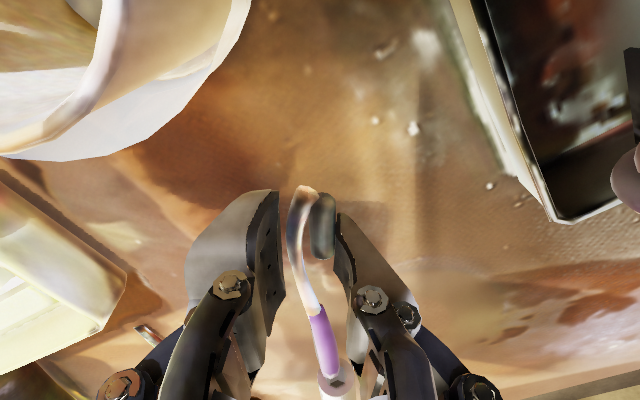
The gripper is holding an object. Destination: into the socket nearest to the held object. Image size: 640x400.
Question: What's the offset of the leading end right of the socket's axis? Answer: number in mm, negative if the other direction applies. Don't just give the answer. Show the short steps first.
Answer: Leading end at [330, 368], socket at [335, 375]
Gap along the axis ≈ 0.7 mm
Pushed straight in, it lands at [330, 369]
Its miss has a component of 4.2 px left
Scale that way ≈ 1.52 px/mm
Offset = 4.2 / 1.52 = 2.8 mm
Final answer: -2.8
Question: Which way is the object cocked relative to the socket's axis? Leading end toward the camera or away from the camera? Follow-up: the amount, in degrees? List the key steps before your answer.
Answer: If it were straight, the object would be seen about 26° from end-on
It's seen about 26° from end-on
Its tail end leans 26 - 26 = 0°
Final answer: 0°
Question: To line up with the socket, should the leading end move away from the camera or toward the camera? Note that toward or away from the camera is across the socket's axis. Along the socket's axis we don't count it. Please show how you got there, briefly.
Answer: Leading end at [330, 368], socket at [335, 375]
Gap along the axis ≈ 0.7 mm
Pushed straight in, it lands at [330, 369]
Its miss has a component of 7.4 px away from the camera
Scale that way ≈ 1.59 px/mm
Offset = 7.4 / 1.59 = 4.7 mm
Final answer: toward
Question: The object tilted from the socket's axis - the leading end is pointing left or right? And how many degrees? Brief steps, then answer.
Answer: Leading end at [330, 368]
50 mm back along its center line: [323, 324]
If it were straight, that would be at [323, 325]
The difference has a component of 0.4 px left
At about 1.76 px/mm, that's 0.4 / 1.76 = 0.2 mm
Its tail end leans asin(0.2 / 50) = 0° that way
Final answer: 0°
